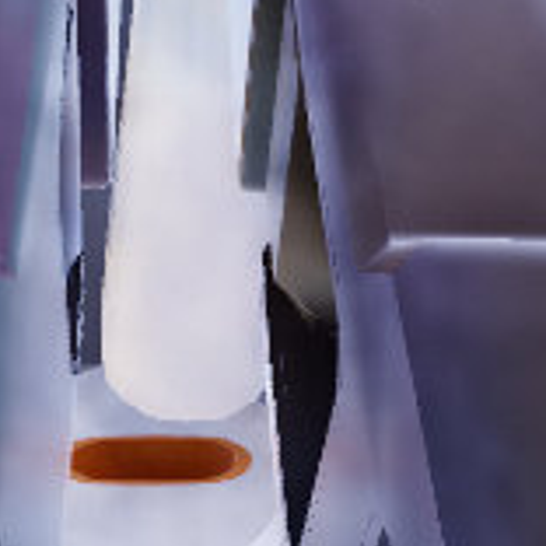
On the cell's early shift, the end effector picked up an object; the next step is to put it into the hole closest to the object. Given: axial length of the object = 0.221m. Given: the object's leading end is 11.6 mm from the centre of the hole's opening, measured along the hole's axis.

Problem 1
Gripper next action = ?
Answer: Shift the object 4.5 mm left and 1.3 mm away from the camera. Then guide it straight in.
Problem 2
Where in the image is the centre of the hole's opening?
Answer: [152, 459]
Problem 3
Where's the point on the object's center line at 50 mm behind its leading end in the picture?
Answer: [202, 95]
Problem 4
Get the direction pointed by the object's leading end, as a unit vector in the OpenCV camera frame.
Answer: [-0.03, 0.70, 0.71]
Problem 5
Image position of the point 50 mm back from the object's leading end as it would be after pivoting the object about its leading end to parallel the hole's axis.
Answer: [200, 94]
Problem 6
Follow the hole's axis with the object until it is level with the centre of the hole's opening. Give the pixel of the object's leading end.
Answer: [185, 468]
